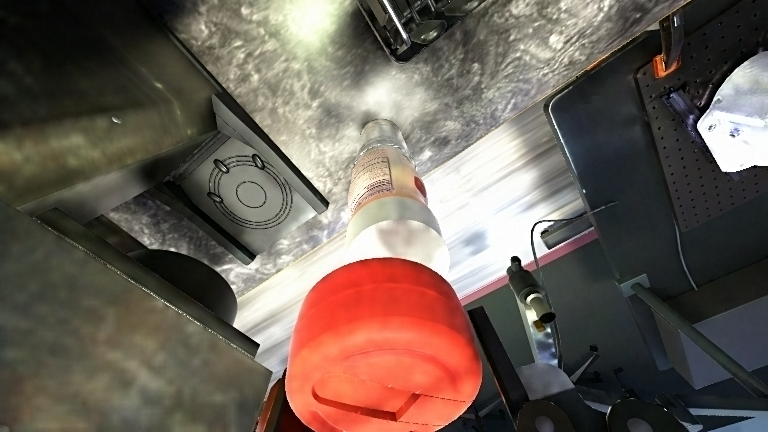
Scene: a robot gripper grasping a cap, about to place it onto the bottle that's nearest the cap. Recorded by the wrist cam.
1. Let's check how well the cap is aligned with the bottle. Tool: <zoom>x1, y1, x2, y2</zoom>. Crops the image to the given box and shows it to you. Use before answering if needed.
<zoom>240, 92, 580, 432</zoom>
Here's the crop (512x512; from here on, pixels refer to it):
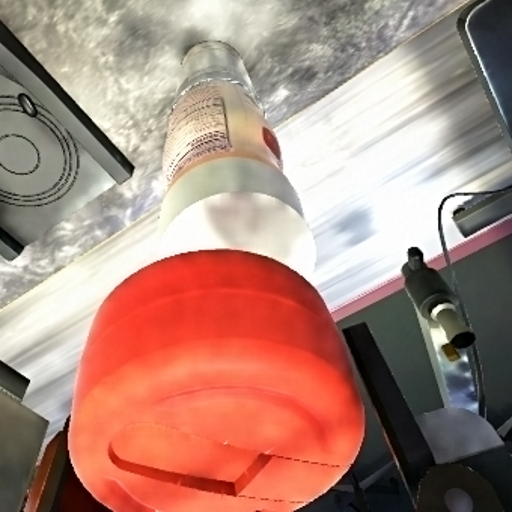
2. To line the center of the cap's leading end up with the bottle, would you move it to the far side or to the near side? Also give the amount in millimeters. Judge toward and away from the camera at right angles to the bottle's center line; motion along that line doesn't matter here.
7 mm to the far side
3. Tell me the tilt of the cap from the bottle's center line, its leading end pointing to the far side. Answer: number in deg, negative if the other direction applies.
0
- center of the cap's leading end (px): (211, 348)
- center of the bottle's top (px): (236, 264)
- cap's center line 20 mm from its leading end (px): (215, 412)
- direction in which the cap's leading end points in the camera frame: [-0.06, -0.47, 0.88]
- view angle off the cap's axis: 50°
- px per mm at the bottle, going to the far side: 1.9
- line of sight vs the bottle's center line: 39°
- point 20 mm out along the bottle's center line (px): (240, 299)
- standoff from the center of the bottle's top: 47 mm
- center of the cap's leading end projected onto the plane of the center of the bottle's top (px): (208, 252)
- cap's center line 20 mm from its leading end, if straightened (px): (213, 412)
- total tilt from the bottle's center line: 1°
